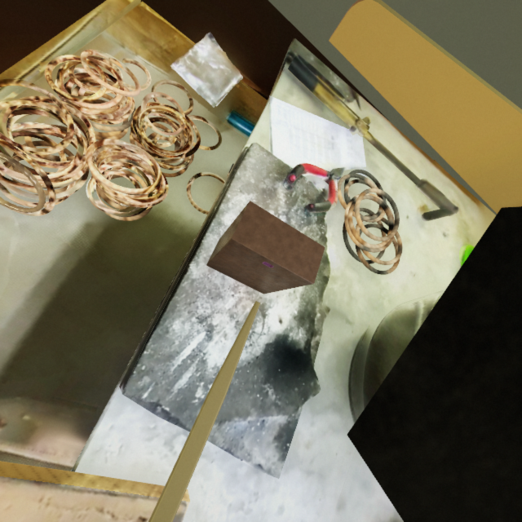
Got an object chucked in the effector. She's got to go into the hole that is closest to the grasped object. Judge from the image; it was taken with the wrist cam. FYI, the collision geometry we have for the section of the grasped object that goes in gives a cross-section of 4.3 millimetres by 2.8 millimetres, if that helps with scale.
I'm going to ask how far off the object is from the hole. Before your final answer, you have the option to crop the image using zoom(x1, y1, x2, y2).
zoom(190, 230, 320, 360)
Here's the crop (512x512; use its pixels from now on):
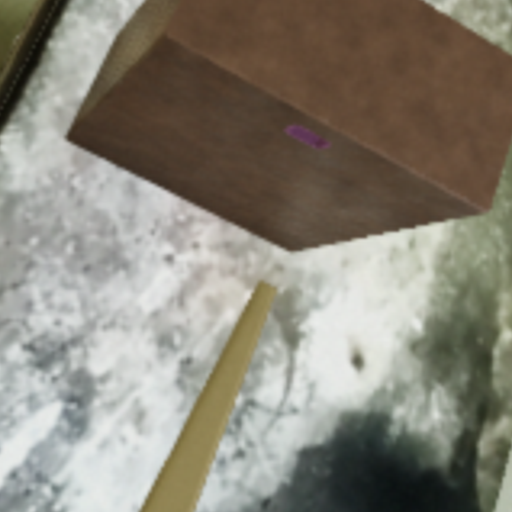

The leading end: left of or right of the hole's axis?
right

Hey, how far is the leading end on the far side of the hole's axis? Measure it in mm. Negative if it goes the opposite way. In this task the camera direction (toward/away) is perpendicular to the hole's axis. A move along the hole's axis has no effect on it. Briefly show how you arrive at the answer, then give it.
Leading end at (267, 285), hole at (307, 137)
Gap along the axis ≈ 23.3 mm
Pushed straight in, it lands at (329, 126)
Its miss has a component of 18.4 px closer to the camera
Scale that way ≈ 2.65 px/mm
Offset = 18.4 / 2.65 = 6.9 mm
So: -6.9

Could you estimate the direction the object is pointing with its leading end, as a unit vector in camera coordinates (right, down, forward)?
[0.39, -0.82, 0.42]

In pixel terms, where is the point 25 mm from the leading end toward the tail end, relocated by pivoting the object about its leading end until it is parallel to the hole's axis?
(190, 484)
